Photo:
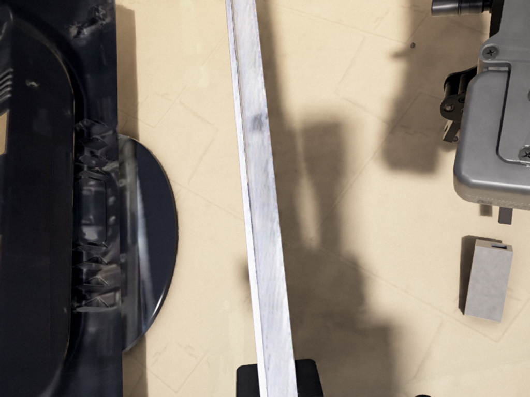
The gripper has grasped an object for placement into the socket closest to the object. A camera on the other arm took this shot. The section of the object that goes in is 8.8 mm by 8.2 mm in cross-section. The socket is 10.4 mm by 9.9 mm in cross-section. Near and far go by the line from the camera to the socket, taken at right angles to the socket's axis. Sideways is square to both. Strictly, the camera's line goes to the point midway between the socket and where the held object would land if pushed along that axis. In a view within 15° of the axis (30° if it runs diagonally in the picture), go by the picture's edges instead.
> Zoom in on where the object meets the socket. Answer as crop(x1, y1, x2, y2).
crop(430, 190, 530, 290)
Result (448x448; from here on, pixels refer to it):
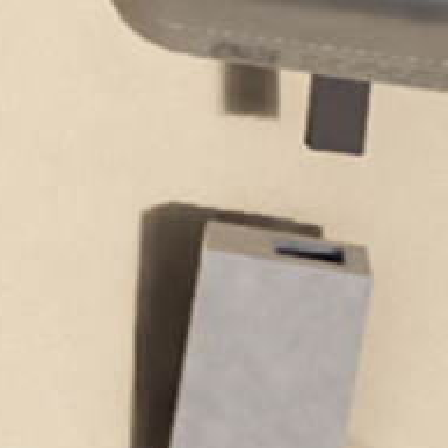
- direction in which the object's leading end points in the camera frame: [-0.08, 0.99, 0.08]
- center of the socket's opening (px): (309, 251)
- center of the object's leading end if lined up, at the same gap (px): (328, 142)
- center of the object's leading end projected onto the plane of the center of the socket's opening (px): (314, 260)
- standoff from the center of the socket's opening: 17.8 mm
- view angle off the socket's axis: 76°
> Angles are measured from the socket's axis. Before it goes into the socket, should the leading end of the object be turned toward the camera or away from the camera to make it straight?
away
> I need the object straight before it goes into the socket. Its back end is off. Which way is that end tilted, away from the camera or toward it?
Away from the camera.
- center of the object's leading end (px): (333, 150)
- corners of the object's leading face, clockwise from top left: (303, 144), (357, 150), (364, 156), (308, 150)
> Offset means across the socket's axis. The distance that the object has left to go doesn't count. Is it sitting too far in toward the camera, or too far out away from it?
Too far in toward the camera
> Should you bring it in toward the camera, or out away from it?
Out away from it
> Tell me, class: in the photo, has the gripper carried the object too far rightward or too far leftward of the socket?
It has carried it too far rightward.
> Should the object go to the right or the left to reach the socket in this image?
The left
